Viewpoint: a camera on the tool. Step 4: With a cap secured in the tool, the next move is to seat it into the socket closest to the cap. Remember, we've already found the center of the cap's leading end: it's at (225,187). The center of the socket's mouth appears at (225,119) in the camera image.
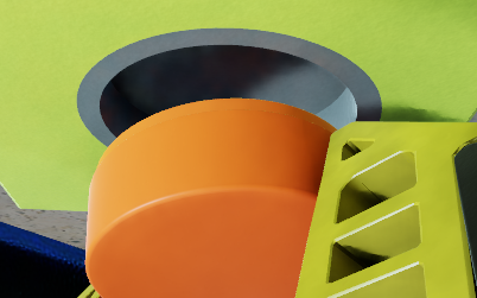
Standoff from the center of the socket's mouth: 16 mm
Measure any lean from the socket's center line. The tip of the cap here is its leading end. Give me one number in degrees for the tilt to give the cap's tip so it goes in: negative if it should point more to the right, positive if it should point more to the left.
-5°
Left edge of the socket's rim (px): (101,115)
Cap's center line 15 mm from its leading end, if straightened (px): (222,264)
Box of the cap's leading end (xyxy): [94, 97, 356, 252]
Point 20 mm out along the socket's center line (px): (222,211)
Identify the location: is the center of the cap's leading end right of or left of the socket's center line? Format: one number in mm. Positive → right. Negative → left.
0
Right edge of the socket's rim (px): (354,123)
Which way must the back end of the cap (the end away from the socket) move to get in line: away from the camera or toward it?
Away from the camera
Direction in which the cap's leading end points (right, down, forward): [-0.01, -0.75, 0.66]
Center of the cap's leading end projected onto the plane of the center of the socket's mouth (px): (227,116)
